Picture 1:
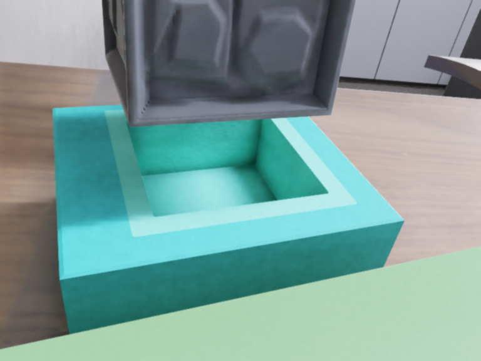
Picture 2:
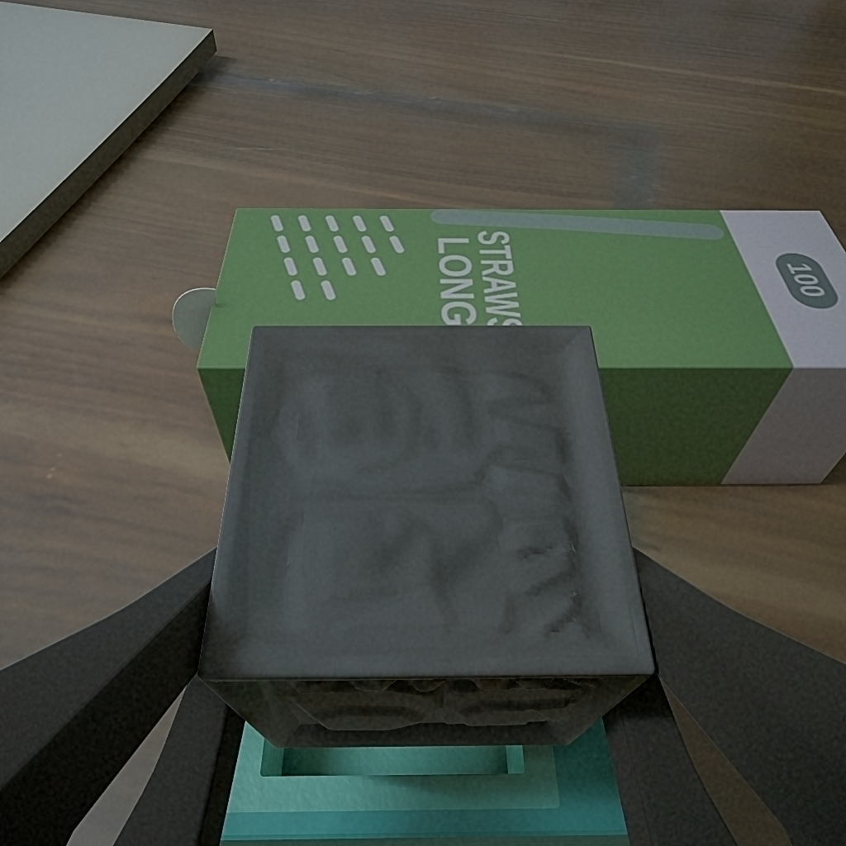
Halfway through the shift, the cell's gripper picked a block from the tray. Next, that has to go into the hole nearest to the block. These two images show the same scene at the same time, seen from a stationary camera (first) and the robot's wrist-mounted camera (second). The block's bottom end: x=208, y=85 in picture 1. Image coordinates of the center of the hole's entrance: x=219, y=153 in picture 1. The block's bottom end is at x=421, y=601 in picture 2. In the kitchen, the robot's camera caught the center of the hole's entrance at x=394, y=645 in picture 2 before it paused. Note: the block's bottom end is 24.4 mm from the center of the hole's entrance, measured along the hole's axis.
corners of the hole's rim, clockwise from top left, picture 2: x=287, y=540, x=502, y=539, x=524, y=773, x=259, y=776
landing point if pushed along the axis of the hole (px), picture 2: x=419, y=646

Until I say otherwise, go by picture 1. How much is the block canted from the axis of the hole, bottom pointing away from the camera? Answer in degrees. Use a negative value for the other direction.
-5

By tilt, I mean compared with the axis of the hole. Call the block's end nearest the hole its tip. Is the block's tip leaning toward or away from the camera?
It's leaning toward the camera.

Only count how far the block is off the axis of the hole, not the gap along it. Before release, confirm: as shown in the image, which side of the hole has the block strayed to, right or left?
Left

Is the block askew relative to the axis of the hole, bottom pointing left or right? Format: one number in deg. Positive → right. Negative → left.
+2

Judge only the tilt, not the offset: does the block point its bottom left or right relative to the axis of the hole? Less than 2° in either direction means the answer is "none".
none
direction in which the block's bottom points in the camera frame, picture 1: [-0.09, 0.85, 0.51]
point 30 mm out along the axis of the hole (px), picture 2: x=391, y=587
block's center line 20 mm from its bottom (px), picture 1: x=212, y=14
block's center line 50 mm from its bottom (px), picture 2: x=424, y=485
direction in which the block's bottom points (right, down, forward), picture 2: [-0.01, 0.54, 0.84]
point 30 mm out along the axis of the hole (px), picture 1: x=229, y=67

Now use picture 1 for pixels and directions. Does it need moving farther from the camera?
Yes.

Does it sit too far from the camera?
No.
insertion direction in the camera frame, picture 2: [-0.02, 0.62, 0.78]
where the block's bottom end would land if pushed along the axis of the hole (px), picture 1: x=202, y=153

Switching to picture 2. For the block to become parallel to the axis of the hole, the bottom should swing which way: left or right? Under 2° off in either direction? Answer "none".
none
